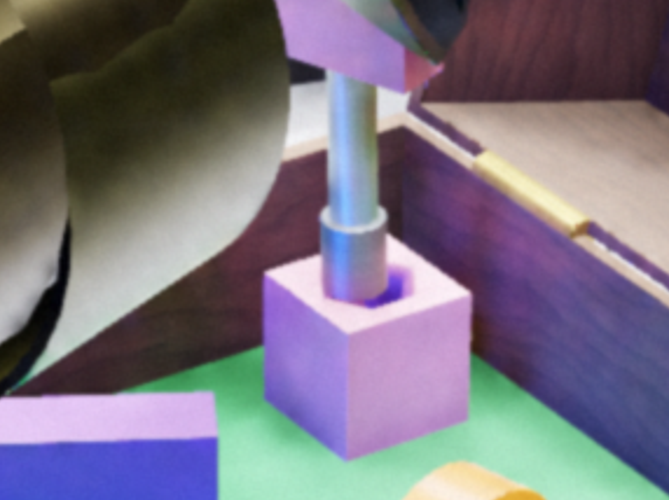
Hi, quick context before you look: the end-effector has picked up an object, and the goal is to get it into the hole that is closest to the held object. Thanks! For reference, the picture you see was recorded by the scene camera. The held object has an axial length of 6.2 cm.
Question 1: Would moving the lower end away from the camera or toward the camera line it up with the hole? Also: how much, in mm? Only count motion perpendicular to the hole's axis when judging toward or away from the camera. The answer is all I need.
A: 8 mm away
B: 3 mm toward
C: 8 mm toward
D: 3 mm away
D

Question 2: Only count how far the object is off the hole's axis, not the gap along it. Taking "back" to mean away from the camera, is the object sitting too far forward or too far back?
too far forward

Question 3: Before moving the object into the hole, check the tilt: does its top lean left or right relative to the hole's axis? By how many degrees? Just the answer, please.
1 degree left
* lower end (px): (354, 285)
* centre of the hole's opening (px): (367, 282)
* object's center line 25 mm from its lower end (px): (352, 158)
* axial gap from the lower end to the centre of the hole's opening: 1 mm
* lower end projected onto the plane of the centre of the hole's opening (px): (354, 290)
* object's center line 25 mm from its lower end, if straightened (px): (355, 156)
